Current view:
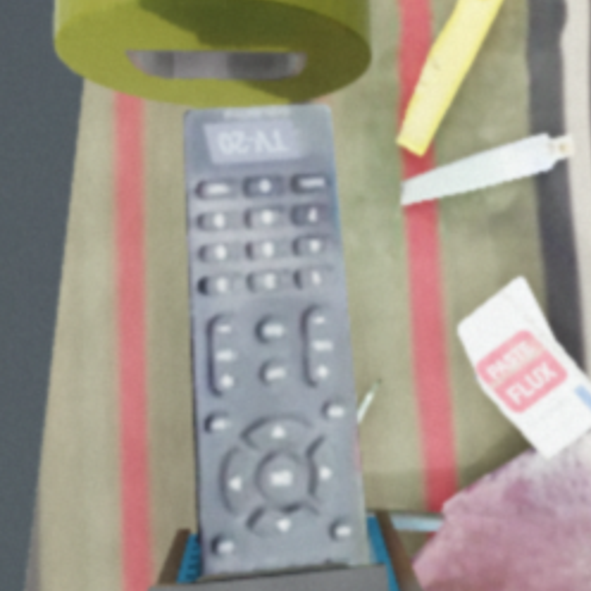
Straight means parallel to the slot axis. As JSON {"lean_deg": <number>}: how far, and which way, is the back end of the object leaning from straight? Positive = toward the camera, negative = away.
{"lean_deg": 3}
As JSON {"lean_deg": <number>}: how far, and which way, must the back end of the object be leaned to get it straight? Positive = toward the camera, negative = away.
{"lean_deg": -3}
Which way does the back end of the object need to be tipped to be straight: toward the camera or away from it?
The back end needs to be tipped away from the camera.
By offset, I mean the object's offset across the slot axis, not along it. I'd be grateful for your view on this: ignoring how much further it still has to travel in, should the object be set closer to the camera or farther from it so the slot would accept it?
farther
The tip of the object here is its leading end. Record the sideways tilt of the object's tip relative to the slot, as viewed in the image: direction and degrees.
Left, 3°
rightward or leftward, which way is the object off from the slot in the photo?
rightward
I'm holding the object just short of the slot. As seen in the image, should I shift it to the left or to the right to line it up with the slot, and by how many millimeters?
To the left, 11.4 mm
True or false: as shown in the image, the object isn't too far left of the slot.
True
